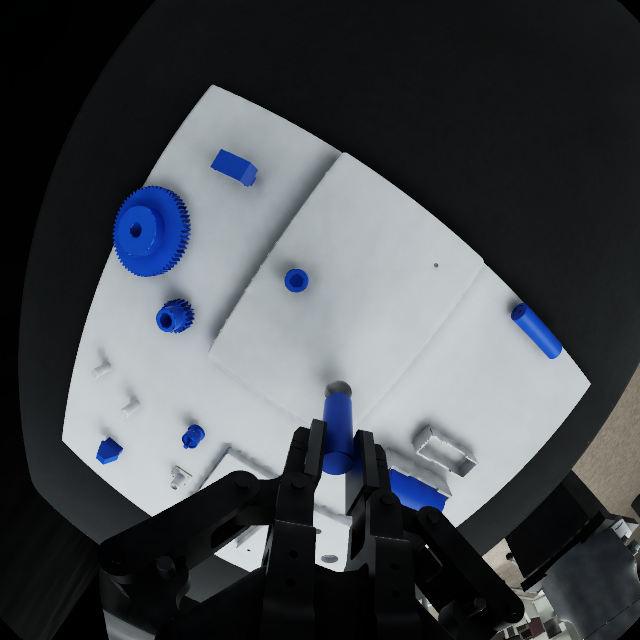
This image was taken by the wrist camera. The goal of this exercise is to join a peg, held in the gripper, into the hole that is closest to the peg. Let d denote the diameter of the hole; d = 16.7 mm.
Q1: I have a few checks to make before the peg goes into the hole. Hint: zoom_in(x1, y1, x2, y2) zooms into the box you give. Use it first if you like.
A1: zoom_in(280, 350, 430, 500)
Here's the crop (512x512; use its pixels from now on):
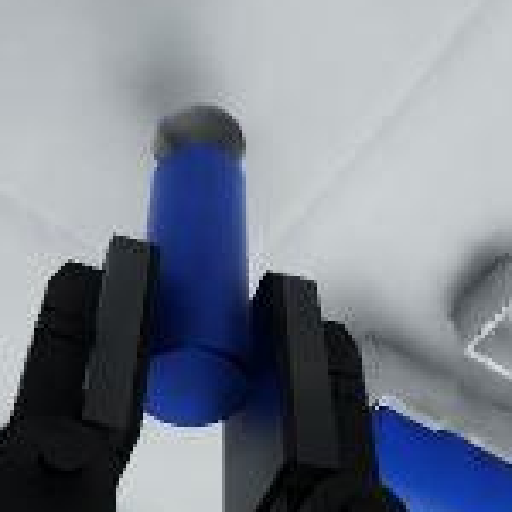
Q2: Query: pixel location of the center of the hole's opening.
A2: x=198, y=146
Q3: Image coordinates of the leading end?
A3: x=198, y=182
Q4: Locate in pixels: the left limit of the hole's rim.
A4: x=151, y=145
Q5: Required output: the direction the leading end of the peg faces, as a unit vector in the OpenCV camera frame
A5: [0.07, -0.32, 0.95]
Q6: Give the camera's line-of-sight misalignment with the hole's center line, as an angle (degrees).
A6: 26.2°
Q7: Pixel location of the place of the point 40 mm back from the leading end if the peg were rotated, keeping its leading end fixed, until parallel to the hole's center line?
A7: x=195, y=319
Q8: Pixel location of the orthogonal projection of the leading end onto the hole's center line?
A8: x=197, y=181
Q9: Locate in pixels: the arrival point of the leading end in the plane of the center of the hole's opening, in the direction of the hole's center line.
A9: x=198, y=147
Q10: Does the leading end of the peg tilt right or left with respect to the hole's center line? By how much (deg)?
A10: right, 0.5°
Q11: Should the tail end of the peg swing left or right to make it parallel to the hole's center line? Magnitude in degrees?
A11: right, 0.5°
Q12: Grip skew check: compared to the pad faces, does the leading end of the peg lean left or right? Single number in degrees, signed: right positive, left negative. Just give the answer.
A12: -0.2
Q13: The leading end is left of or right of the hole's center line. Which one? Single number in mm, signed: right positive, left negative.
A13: 0.1
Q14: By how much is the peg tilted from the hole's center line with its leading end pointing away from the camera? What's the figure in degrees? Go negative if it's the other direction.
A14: -6.2
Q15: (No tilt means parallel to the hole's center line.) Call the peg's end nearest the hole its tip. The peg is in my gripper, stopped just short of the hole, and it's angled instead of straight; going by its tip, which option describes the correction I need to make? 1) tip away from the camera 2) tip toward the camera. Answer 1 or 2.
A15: 1
